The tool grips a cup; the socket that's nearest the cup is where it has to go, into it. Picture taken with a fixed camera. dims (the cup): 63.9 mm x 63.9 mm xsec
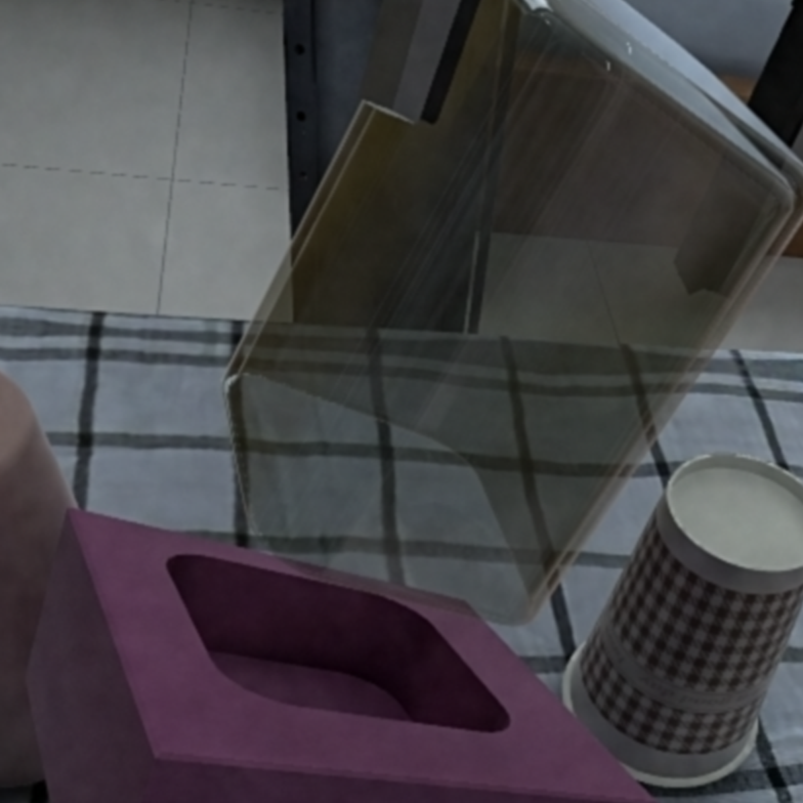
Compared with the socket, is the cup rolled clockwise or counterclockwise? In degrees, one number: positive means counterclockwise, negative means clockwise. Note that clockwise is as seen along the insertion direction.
-1.4

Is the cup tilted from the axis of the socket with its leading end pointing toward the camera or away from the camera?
away

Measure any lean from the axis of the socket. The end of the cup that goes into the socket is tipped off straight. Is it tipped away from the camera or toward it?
away

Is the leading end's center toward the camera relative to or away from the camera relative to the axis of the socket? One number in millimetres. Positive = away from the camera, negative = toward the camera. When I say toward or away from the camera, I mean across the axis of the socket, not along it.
-7.8

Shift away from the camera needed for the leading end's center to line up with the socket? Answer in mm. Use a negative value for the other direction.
7.8

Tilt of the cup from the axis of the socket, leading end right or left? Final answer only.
left

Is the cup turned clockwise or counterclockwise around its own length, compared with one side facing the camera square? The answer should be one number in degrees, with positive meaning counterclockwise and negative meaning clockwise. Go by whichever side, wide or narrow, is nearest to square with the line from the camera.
29.0

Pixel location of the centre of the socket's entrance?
(340, 639)

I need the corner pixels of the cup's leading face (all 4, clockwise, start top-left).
(212, 356), (471, 451), (551, 639), (253, 566)

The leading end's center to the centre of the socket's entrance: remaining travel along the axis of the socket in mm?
35.5 mm

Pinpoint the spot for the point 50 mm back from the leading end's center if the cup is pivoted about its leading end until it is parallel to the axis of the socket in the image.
(475, 250)

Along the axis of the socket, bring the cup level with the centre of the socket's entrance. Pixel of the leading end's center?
(326, 648)
